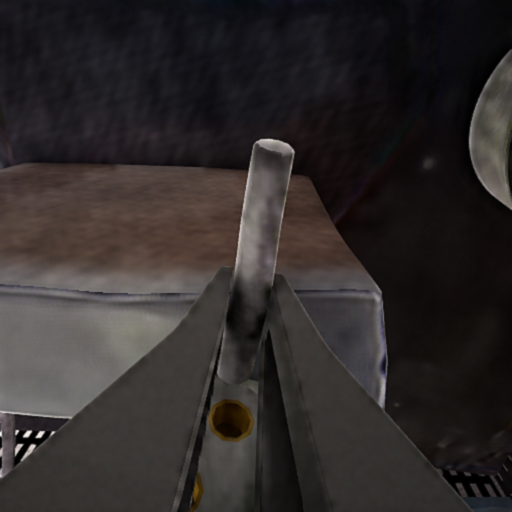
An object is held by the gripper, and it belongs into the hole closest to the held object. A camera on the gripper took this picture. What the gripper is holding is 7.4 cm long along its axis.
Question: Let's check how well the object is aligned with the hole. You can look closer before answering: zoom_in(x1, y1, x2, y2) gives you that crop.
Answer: zoom_in(80, 230, 330, 480)
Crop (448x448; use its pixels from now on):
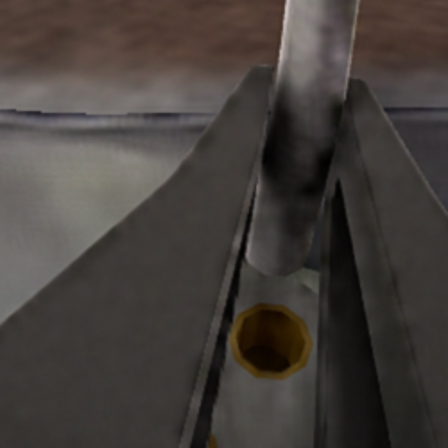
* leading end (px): [275, 251]
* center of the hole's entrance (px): [270, 339]
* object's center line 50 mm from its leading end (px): [321, 24]
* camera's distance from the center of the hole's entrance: 12.9 cm
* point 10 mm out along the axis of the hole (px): [278, 310]
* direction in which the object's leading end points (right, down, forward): [-0.16, 0.79, 0.60]
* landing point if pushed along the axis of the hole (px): [264, 298]
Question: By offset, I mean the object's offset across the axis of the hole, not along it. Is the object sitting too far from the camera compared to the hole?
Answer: Yes
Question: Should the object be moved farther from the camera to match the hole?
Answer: No
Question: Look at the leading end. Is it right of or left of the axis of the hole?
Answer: left
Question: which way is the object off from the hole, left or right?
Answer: left
